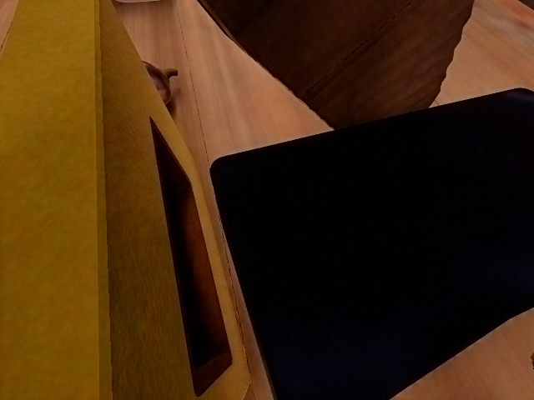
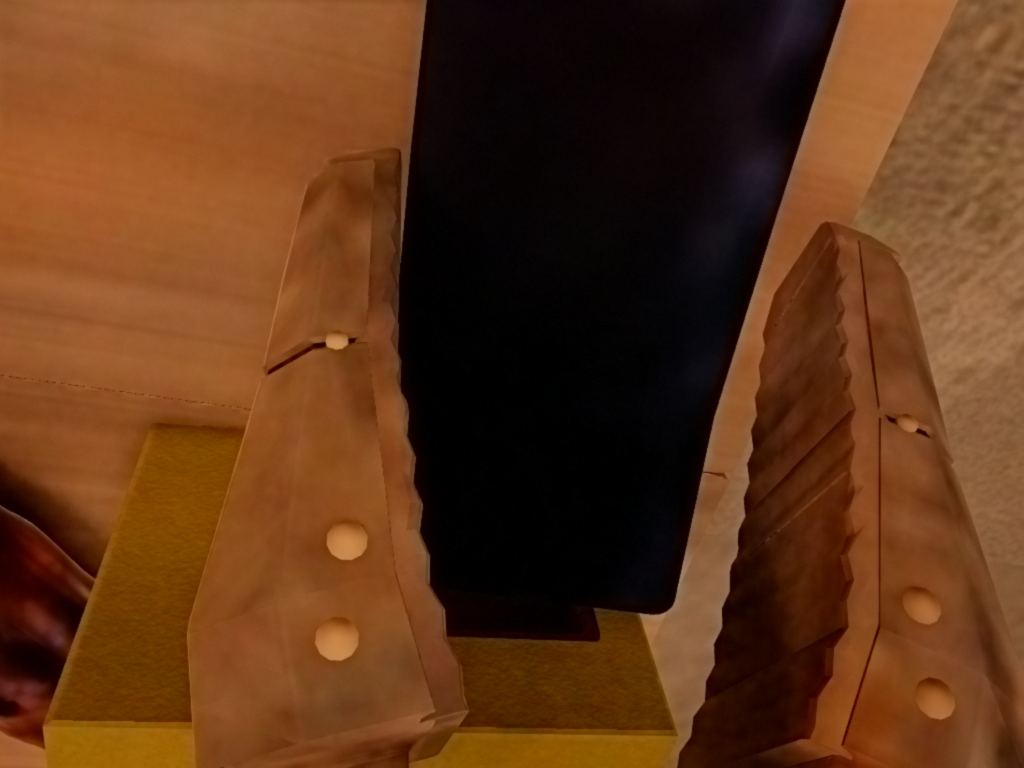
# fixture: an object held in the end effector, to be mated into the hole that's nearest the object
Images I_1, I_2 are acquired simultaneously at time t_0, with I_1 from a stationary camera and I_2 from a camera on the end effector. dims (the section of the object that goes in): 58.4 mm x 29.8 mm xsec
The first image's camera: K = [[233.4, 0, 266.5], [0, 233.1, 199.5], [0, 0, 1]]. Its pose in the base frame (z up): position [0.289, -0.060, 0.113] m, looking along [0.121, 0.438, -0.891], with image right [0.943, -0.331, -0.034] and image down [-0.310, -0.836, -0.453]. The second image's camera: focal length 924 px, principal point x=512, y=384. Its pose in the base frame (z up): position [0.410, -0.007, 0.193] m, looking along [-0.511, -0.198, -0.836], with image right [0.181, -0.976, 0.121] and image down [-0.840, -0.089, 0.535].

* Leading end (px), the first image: x=240, y=281
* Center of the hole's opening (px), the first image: x=192, y=240
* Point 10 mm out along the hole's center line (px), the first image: x=224, y=229
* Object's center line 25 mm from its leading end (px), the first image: x=329, y=249
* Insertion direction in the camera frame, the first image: [-0.94, 0.31, -0.12]
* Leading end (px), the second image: x=522, y=558
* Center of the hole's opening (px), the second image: x=430, y=569
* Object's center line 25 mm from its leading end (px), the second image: x=542, y=452
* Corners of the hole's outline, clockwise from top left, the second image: x=288, y=509, x=558, y=525, x=585, y=634, x=274, y=622
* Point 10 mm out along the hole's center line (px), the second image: x=437, y=534
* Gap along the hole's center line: 10.9 mm
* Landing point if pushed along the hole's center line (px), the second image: x=512, y=596
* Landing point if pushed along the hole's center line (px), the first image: x=196, y=297
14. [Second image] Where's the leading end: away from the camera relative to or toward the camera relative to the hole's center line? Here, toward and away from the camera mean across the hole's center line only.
Toward
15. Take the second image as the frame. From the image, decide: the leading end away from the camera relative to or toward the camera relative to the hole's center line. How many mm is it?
2.8 mm toward
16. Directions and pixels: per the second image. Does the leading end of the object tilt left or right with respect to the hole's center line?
Right
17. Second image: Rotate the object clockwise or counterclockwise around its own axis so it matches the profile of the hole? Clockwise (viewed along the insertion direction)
Counterclockwise
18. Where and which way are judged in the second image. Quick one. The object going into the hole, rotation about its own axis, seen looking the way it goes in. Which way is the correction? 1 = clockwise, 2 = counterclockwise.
2
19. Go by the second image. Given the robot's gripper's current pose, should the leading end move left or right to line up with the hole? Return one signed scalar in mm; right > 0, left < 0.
-18.3
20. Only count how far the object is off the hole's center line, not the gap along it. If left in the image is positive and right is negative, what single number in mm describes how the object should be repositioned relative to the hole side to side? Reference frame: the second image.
+18.3 mm
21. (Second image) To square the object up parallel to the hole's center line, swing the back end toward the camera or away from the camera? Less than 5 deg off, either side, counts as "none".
Toward
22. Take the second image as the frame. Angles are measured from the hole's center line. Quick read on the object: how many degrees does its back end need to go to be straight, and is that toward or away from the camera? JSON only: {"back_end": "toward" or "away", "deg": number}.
{"back_end": "toward", "deg": 6.7}
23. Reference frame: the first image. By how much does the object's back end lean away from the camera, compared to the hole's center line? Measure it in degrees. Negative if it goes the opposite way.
6.9
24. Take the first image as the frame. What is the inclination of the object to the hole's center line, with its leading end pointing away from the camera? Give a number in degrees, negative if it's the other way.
-6.9
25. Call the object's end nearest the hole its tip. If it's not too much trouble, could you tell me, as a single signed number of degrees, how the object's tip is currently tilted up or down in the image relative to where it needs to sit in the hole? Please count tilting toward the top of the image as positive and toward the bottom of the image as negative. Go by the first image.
+1.6°
